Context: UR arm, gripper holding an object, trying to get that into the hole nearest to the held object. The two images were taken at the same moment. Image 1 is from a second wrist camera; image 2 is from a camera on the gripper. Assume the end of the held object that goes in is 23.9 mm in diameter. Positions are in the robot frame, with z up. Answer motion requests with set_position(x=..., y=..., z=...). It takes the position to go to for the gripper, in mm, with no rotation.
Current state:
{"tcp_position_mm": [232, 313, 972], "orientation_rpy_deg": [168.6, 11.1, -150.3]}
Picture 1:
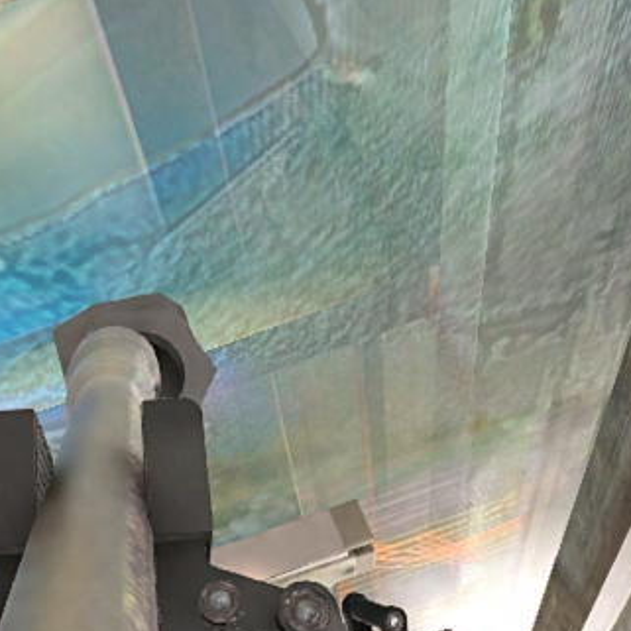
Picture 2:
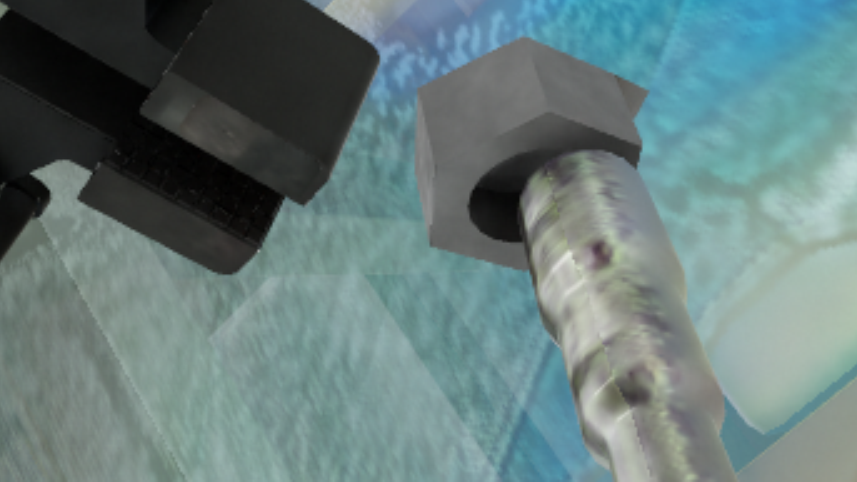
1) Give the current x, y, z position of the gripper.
[232, 313, 972]
